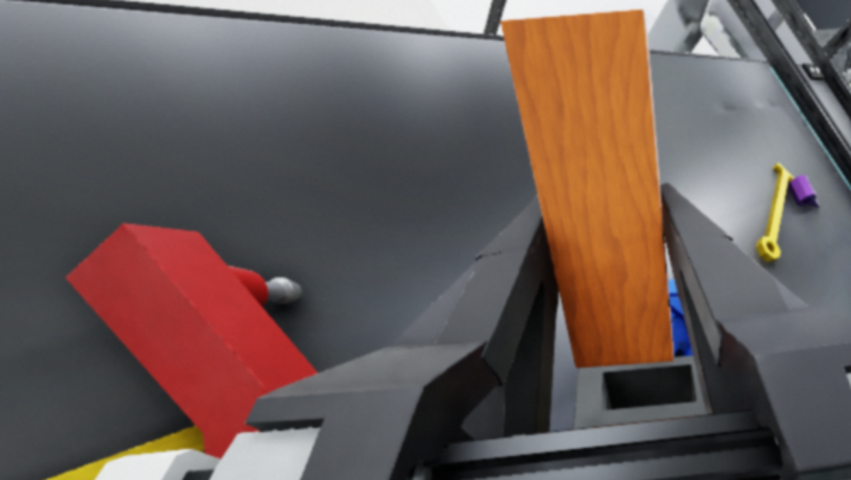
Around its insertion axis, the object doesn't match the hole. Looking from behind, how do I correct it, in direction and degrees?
Counter-clockwise by 3°

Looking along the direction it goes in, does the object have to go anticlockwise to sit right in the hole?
Yes

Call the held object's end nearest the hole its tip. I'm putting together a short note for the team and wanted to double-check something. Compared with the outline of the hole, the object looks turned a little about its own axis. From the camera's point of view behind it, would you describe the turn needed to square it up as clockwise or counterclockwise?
Counterclockwise

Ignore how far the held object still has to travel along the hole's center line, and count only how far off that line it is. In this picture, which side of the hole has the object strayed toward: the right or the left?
It has strayed toward the left.

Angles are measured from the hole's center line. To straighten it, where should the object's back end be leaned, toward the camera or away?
It should be leaned toward the camera.

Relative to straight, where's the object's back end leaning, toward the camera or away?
It's leaning away from the camera.

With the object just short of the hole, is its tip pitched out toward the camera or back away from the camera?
Out toward the camera

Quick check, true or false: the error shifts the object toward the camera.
True

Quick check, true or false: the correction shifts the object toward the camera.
False
